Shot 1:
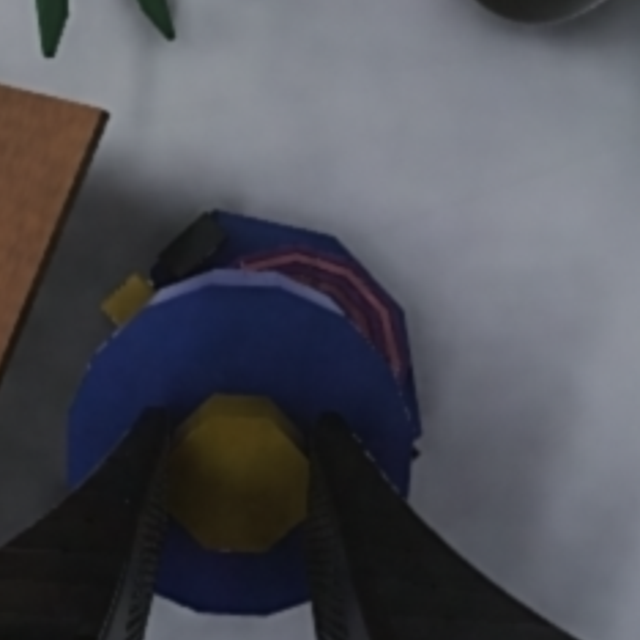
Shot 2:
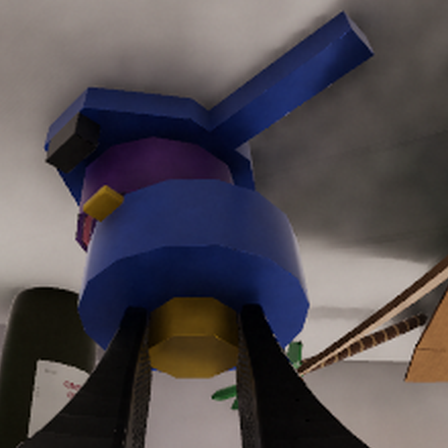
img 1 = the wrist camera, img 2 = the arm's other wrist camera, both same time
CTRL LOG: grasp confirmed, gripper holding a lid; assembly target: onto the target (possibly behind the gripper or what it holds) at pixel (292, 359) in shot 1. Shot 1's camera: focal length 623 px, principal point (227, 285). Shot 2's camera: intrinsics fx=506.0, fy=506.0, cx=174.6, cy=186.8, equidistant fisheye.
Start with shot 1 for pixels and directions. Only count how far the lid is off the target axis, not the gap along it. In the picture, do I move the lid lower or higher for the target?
Move it higher in the picture.
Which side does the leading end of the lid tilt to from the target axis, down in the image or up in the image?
up
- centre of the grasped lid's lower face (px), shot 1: (239, 412)
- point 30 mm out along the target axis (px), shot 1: (304, 372)
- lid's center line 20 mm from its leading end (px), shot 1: (238, 444)
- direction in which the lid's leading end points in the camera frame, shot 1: [0.03, -0.14, 0.99]
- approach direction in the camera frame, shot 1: [0.02, 0.02, 1.00]
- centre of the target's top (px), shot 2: (156, 240)
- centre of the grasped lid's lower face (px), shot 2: (193, 257)
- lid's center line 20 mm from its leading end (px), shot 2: (193, 305)
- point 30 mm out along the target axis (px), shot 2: (153, 311)
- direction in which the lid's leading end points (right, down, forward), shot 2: [0.02, -0.66, 0.75]
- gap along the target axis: 15.3 mm
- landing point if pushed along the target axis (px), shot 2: (193, 221)
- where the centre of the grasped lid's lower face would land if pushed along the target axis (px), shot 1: (239, 402)
